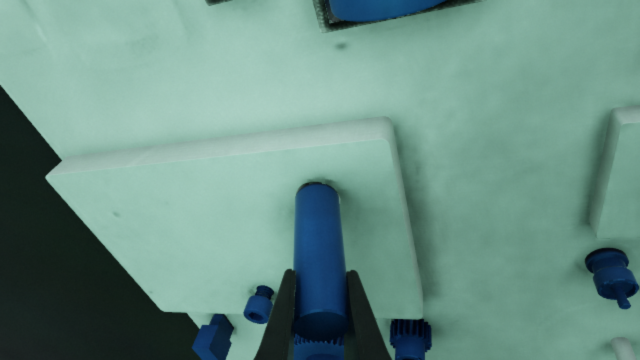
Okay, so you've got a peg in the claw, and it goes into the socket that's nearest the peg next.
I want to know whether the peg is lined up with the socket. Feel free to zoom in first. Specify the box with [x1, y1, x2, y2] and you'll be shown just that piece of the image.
[210, 120, 420, 330]
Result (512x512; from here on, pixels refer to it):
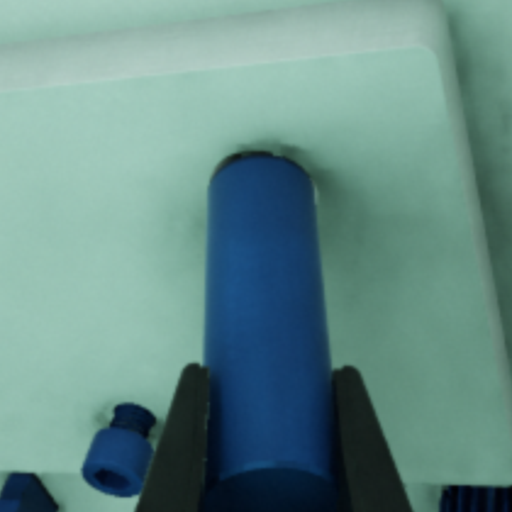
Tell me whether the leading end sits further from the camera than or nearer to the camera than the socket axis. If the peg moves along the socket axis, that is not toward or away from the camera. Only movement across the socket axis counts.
nearer
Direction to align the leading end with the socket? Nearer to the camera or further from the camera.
further
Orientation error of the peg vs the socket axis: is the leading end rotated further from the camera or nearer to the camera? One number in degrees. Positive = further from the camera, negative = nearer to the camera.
4
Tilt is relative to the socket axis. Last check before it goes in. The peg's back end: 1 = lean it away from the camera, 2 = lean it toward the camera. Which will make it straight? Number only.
1
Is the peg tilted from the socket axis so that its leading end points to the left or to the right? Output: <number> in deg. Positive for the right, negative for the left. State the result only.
-12
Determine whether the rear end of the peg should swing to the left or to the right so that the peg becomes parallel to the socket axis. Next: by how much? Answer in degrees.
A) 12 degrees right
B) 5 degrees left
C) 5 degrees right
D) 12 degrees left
D
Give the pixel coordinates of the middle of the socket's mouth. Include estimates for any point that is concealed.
(263, 192)
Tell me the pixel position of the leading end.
(260, 192)
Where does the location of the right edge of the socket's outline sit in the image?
(316, 207)
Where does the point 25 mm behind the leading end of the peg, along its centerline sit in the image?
(265, 325)
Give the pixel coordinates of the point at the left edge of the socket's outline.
(210, 177)
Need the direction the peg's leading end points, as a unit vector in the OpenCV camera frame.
[-0.03, -0.65, 0.76]
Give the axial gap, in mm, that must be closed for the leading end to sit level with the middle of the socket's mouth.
4.4 mm
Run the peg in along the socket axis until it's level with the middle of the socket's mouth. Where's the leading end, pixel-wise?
(266, 172)
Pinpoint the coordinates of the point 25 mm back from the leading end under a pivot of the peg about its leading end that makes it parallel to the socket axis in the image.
(222, 324)
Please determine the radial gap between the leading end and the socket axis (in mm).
4.3
